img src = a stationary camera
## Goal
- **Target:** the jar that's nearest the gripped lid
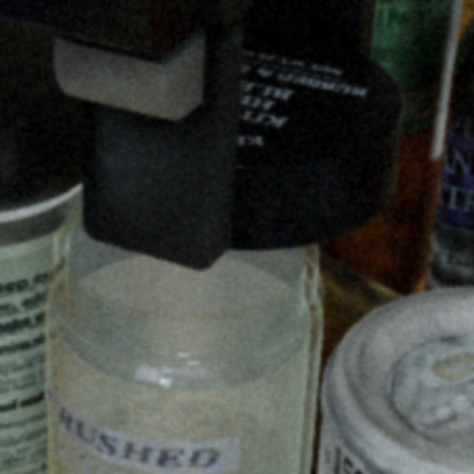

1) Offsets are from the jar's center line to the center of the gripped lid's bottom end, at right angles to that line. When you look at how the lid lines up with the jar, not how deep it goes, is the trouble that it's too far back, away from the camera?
No
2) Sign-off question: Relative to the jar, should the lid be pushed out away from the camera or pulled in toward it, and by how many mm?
Out away from the camera, 3 mm
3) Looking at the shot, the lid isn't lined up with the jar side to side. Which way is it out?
Right
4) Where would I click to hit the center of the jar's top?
(186, 247)
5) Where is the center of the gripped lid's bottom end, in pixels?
(240, 170)
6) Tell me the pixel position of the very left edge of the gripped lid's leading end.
(85, 164)
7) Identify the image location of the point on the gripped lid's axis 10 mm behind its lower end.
(244, 113)
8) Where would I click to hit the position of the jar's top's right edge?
(320, 252)
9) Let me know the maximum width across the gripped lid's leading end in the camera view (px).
310 px
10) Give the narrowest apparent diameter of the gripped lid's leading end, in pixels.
151 px
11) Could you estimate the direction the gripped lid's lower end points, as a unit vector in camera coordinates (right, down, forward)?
[-0.04, 0.79, 0.61]
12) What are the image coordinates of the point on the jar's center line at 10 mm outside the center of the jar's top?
(187, 193)
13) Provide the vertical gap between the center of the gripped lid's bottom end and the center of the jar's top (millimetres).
16 mm
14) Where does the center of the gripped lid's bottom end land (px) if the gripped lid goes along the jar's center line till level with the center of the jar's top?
(236, 258)
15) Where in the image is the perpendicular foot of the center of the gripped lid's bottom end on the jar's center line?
(188, 159)
